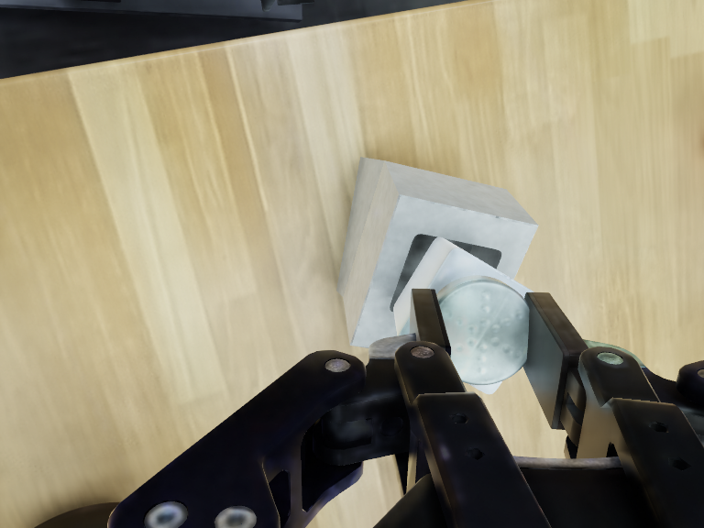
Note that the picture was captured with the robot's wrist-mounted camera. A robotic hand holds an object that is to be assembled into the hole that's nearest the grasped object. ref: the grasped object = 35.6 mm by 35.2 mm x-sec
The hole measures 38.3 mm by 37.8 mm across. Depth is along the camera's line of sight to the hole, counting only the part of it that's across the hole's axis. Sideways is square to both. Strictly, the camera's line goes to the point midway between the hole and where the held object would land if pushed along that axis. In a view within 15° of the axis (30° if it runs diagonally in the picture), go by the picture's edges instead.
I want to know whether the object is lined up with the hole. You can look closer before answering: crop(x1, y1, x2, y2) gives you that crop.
crop(210, 128, 610, 528)
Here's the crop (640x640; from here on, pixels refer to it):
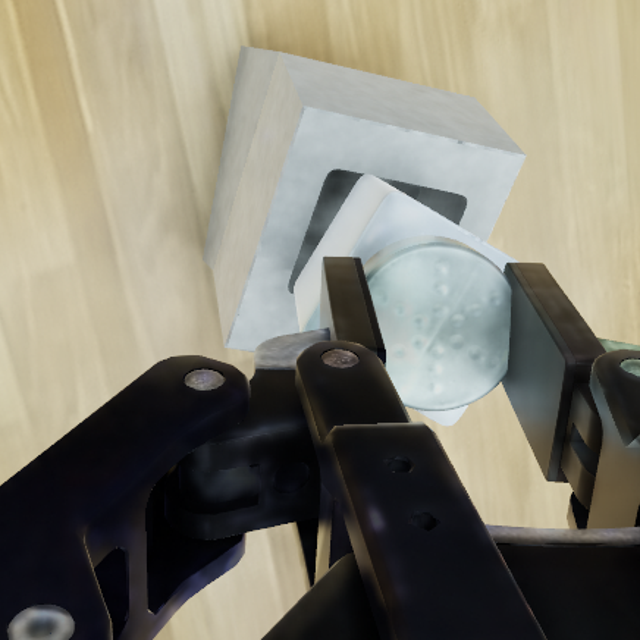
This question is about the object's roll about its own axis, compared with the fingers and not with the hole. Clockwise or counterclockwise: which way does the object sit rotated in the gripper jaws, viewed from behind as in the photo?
Clockwise
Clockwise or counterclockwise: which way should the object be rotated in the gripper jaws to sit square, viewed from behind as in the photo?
Counterclockwise
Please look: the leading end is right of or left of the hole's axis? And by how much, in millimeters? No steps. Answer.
0.4 mm right
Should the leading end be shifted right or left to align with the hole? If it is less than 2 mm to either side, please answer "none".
none
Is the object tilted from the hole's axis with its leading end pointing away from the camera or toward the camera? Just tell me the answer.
away
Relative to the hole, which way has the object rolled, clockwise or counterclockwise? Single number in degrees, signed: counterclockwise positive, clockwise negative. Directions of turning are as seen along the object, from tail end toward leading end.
-16
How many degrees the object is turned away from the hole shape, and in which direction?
16° clockwise
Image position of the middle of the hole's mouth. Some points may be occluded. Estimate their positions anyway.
x=376, y=245
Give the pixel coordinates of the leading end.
x=387, y=267
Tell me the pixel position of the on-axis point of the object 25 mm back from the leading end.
x=402, y=286
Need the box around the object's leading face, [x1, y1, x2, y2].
[289, 169, 487, 362]
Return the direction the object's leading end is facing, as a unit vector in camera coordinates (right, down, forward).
[0.04, -0.11, 0.99]
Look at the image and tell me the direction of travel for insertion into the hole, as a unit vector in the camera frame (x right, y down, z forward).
[-0.09, -0.48, 0.87]
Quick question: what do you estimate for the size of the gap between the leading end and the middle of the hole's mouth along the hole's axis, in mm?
10.4
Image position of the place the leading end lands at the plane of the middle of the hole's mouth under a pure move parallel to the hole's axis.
x=377, y=245
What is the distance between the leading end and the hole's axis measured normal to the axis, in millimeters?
0.5
